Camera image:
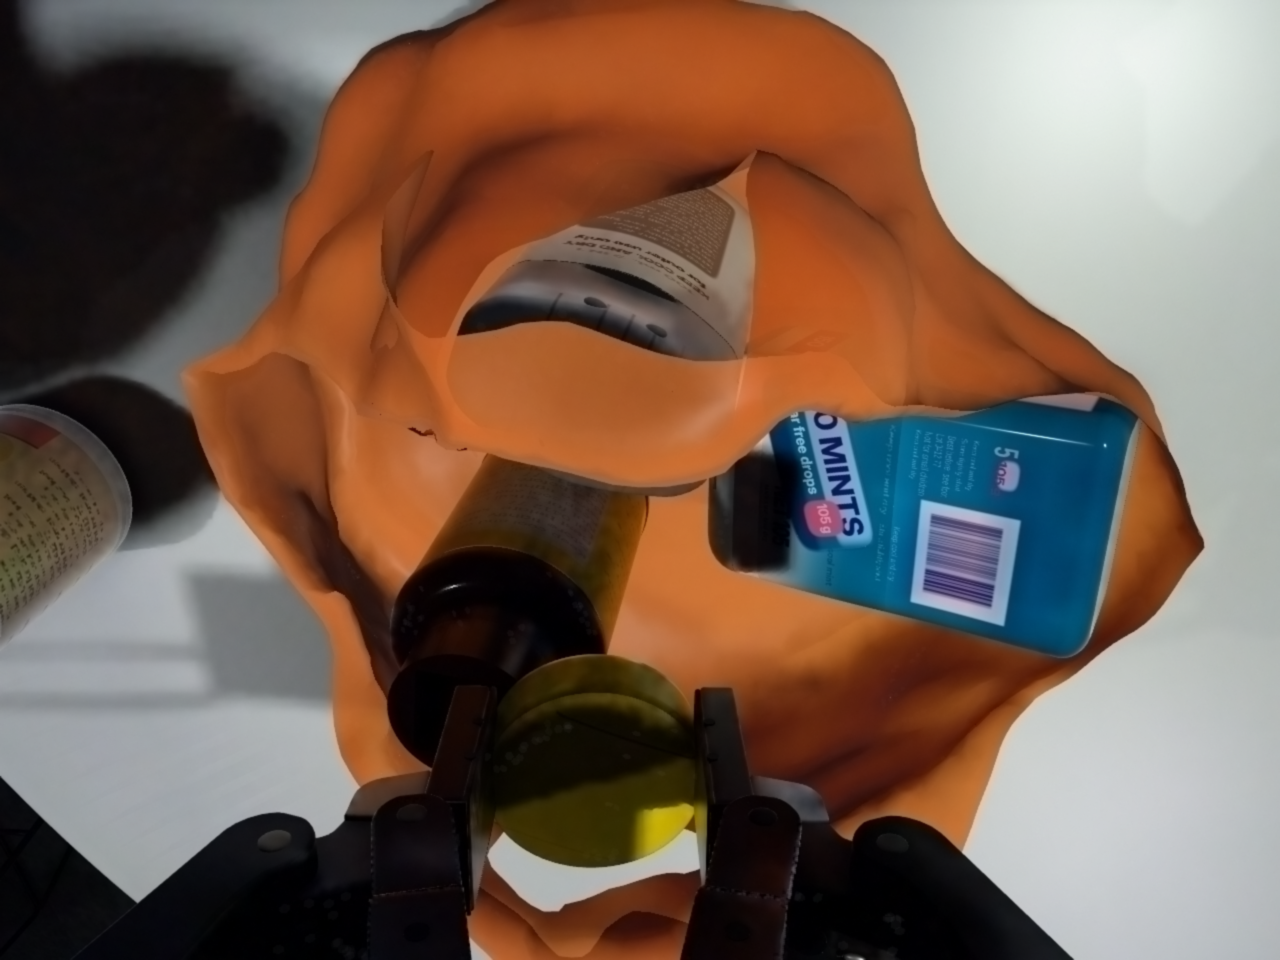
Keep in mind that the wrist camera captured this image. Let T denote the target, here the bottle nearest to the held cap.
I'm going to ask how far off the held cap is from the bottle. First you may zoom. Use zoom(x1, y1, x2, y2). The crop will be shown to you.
zoom(330, 330, 960, 960)
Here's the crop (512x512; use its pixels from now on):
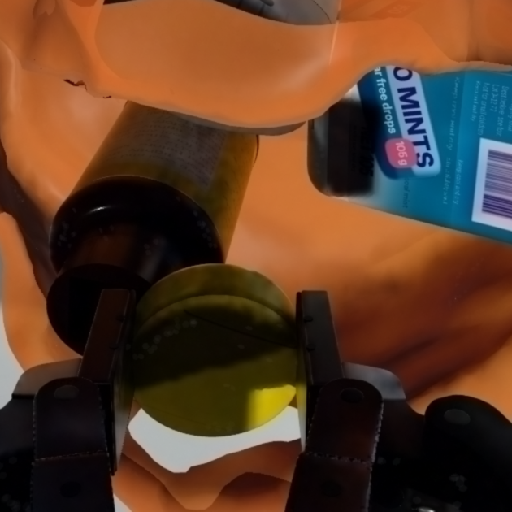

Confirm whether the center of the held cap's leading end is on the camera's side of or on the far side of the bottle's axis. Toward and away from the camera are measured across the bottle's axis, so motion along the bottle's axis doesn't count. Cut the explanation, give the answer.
Camera's side

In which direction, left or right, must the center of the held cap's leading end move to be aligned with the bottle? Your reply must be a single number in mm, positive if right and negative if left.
-26

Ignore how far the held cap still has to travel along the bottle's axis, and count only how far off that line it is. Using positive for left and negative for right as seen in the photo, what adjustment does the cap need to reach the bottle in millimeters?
+26 mm

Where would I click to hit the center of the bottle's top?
(108, 316)

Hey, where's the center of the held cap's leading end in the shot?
(214, 331)

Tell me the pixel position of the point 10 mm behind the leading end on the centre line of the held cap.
(214, 360)

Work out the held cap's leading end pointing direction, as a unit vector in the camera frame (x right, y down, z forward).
[-0.05, -0.46, 0.89]

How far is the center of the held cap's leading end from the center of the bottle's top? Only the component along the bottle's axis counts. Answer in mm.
7 mm

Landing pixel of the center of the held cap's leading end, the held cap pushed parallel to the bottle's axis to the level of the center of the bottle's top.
(219, 312)
